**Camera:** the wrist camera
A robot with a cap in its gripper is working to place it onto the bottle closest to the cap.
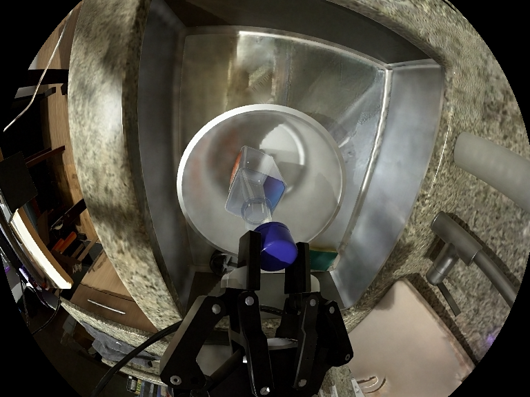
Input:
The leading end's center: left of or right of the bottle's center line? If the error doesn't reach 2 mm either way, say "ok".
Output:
right

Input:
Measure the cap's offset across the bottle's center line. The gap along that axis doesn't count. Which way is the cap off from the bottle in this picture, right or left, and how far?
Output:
Right, 8.3 mm

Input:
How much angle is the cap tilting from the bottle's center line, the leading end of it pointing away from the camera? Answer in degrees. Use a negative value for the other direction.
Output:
-3

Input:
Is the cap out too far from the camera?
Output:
No

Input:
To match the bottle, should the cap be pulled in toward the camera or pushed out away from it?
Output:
Pushed out

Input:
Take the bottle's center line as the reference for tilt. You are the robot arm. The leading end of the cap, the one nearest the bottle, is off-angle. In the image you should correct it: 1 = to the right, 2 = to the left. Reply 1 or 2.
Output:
1

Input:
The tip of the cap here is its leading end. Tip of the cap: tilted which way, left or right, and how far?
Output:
6° to the left
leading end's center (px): (270, 238)
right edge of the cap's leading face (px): (290, 233)
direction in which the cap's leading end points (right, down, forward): [-0.20, -0.49, 0.85]
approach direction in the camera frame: [-0.09, -0.47, 0.88]
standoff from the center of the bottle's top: 29.8 mm
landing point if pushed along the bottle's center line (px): (266, 216)
